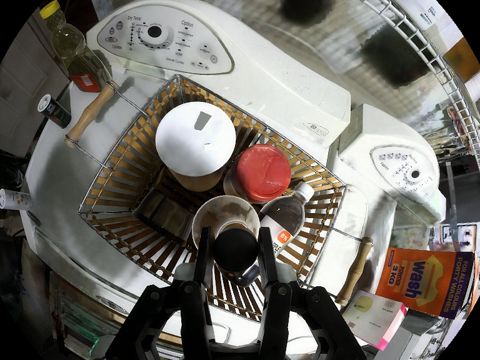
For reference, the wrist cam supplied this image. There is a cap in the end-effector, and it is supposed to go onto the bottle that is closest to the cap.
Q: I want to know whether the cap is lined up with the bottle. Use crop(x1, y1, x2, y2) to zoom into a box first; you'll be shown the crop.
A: crop(180, 190, 280, 290)
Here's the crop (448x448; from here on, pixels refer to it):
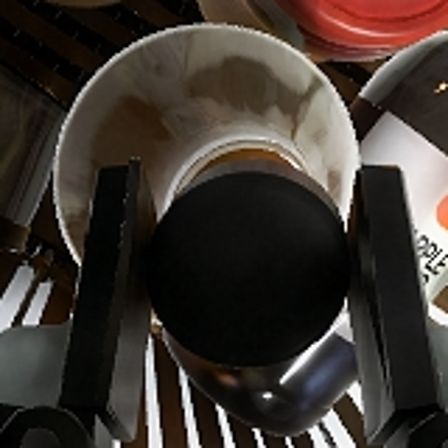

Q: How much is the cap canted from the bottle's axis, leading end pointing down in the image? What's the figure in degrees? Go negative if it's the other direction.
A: -2

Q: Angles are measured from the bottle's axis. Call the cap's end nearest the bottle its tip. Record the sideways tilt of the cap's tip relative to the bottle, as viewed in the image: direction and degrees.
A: Right, 13°

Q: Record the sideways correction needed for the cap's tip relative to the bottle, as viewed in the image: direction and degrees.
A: Left, 13°

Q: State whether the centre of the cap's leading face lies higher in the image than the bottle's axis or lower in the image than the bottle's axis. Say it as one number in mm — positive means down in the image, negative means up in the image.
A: 4.7

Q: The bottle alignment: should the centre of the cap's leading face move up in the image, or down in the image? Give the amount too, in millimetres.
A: up, 4.7 mm

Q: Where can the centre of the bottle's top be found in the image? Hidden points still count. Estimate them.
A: (248, 218)

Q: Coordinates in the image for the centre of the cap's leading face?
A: (251, 252)

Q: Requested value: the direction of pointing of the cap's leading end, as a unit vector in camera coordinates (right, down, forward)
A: [0.01, 0.14, 0.99]

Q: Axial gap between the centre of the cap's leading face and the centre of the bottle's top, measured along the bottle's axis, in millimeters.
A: Hard to tell from nearly end-on: roughly 0 to 9 mm. A side view would settle it.

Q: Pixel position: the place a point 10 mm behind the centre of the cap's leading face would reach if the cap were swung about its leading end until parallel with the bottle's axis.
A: (265, 265)

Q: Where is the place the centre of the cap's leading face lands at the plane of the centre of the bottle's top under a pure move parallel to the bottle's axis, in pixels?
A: (246, 246)
